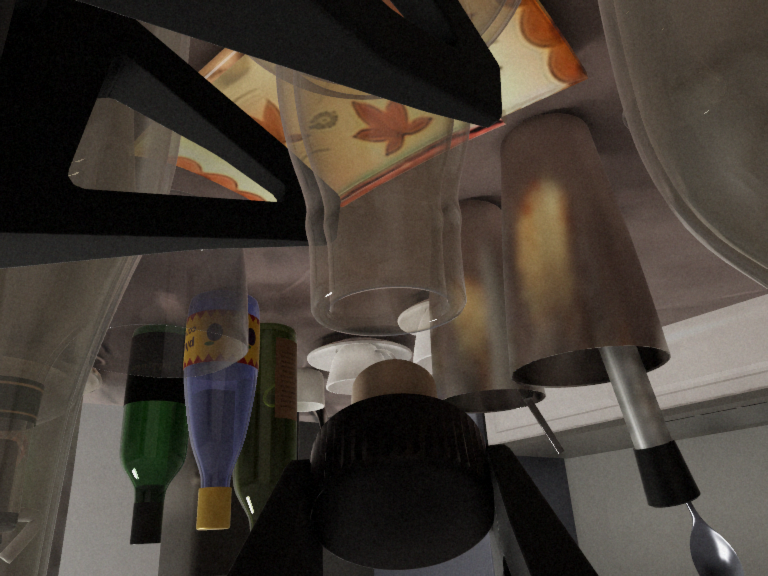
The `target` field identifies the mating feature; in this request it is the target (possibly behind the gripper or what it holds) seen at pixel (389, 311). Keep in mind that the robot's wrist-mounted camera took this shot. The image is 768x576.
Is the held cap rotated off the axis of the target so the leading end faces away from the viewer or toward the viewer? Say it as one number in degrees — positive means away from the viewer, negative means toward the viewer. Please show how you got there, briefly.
If it were straight, the held cap would be seen about 76° from end-on
It's seen about 45° from end-on
Its rear end leans 76 - 45 = 31° toward the viewer, so its leading end points away from the viewer
Answer: +31
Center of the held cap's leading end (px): [393, 387]
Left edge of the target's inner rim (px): [329, 315]
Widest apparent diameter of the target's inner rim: 120 px
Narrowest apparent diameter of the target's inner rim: 43 px
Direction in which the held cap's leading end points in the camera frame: [-0.04, -0.58, 0.82]
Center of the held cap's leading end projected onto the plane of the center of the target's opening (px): [388, 311]
